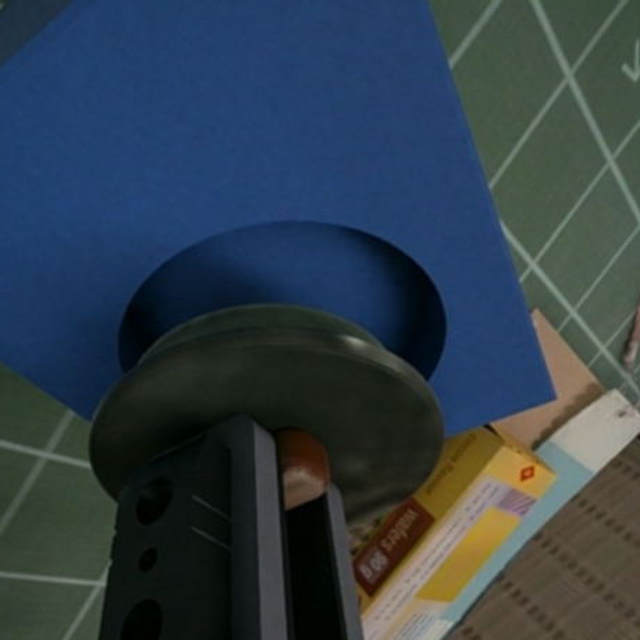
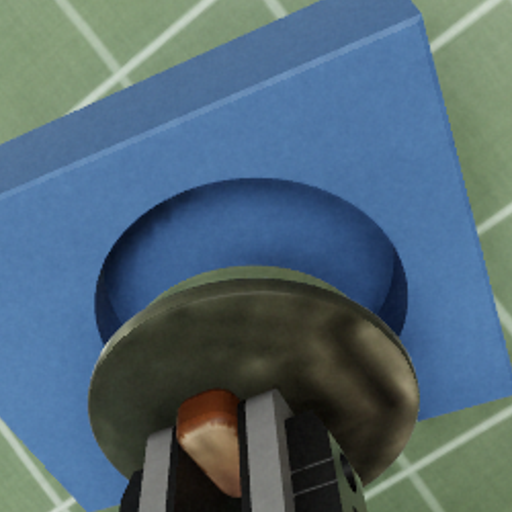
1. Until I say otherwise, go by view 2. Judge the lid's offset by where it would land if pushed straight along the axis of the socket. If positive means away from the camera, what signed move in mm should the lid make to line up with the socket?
-4.1 mm
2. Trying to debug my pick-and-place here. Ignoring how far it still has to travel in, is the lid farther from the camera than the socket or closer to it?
Farther
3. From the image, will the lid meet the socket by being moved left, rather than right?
No
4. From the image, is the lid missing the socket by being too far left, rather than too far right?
Yes
